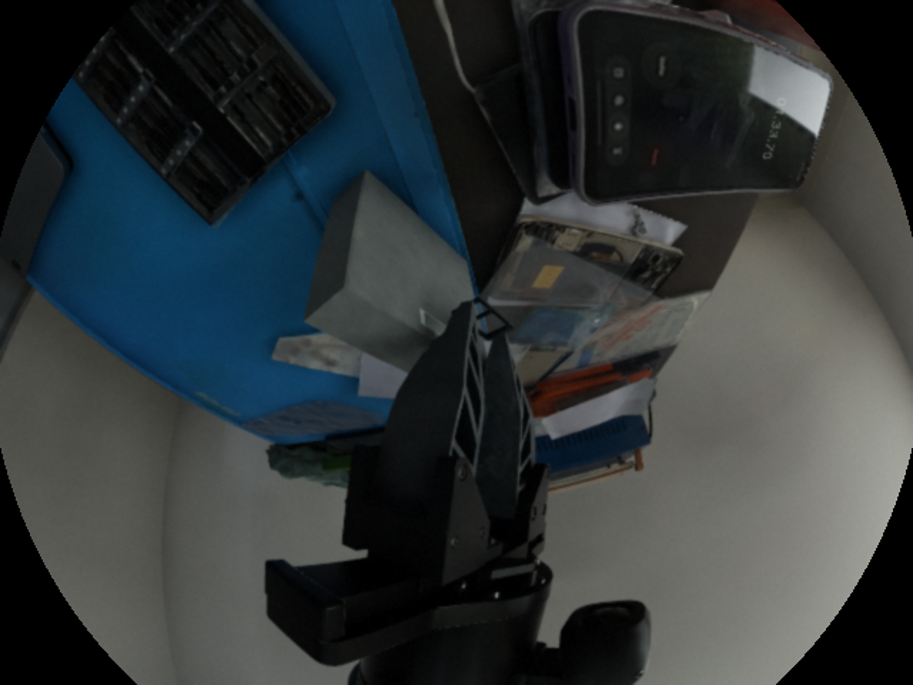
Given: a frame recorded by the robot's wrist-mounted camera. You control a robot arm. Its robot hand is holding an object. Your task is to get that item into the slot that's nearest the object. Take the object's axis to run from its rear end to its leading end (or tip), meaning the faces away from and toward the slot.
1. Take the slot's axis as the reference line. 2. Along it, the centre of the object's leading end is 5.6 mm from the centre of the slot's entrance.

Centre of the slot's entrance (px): [452, 336]

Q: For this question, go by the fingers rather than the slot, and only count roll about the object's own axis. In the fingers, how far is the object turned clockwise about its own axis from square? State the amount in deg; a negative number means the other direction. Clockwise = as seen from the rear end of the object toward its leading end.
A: -1
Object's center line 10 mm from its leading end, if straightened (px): [489, 317]
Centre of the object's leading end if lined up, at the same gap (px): [463, 331]
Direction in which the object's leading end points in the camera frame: [-0.81, 0.38, 0.44]

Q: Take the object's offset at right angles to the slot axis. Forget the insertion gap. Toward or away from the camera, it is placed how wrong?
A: Too far away from the camera
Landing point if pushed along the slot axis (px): [459, 333]
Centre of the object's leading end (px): [469, 327]
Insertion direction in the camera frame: [-0.80, 0.41, 0.43]
